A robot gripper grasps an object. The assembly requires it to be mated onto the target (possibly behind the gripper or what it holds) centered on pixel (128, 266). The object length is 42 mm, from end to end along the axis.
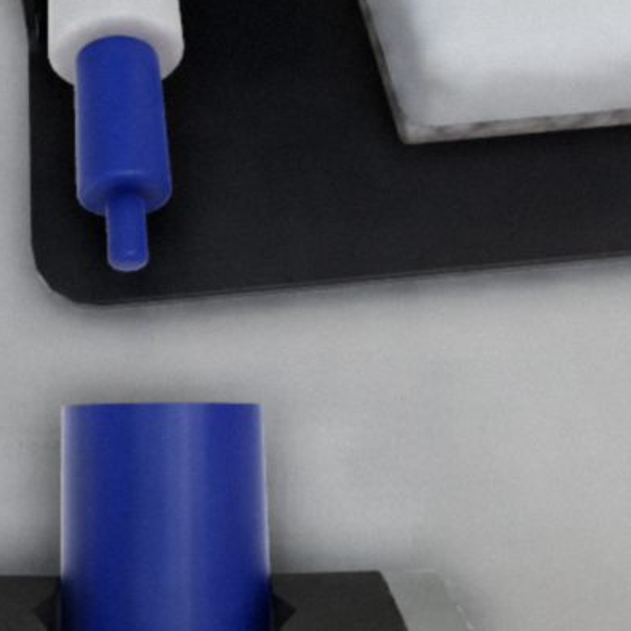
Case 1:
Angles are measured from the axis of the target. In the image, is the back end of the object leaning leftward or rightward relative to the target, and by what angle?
Leftward, 4°
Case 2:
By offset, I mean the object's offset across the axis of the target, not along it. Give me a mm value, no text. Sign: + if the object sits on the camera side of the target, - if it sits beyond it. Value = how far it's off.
3.7
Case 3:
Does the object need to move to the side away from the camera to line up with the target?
Yes
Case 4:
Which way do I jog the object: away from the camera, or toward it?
away
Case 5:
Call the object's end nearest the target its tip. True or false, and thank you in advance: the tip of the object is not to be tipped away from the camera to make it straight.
False
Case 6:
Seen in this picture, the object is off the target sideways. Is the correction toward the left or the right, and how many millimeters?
Toward the left, 2.2 mm
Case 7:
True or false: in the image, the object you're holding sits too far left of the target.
False
